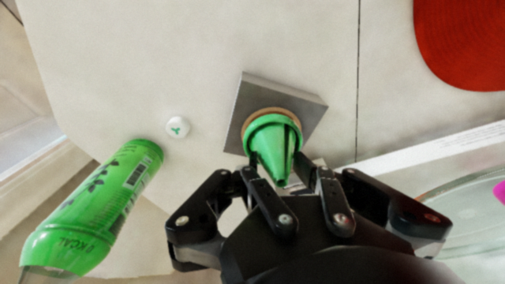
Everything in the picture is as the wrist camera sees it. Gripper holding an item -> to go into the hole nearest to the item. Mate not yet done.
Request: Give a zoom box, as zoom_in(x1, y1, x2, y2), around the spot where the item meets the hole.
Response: zoom_in(210, 90, 340, 220)
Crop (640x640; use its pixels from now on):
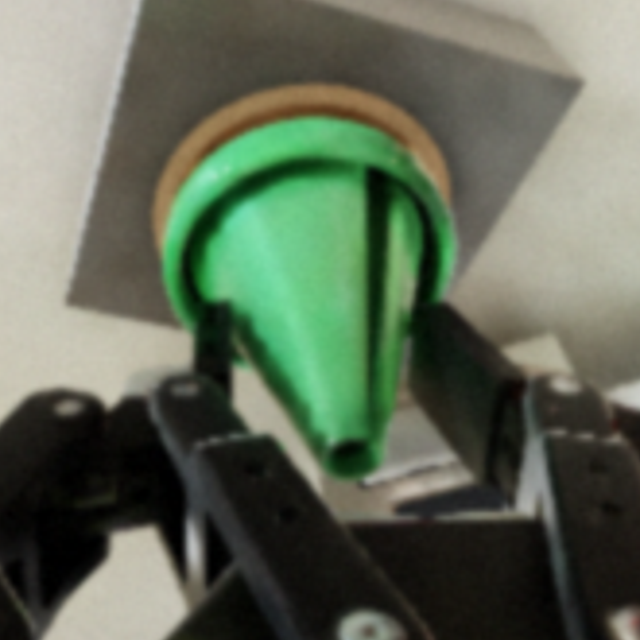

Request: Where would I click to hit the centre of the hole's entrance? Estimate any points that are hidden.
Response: (300, 221)

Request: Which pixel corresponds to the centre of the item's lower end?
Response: (304, 248)

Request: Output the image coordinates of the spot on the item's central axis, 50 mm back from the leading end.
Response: (334, 385)

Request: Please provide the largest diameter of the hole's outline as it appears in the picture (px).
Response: 260 px

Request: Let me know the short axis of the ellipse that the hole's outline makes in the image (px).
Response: 211 px

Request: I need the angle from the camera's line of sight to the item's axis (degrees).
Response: 34°

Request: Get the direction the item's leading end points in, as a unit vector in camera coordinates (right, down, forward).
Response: [-0.02, -0.55, 0.84]

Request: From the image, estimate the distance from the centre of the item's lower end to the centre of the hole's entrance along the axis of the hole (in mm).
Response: 20.3 mm

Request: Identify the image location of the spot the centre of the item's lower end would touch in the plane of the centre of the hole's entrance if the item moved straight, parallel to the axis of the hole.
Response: (296, 203)

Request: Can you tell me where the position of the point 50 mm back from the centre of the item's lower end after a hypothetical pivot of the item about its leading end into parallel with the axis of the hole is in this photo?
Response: (333, 398)

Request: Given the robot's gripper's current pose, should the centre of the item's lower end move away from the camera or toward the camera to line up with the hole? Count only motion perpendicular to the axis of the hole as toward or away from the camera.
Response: away

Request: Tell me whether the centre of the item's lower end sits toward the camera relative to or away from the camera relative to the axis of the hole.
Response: toward

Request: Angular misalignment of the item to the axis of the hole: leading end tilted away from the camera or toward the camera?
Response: away

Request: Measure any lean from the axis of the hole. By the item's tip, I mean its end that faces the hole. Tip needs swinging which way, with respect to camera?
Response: Toward the camera.
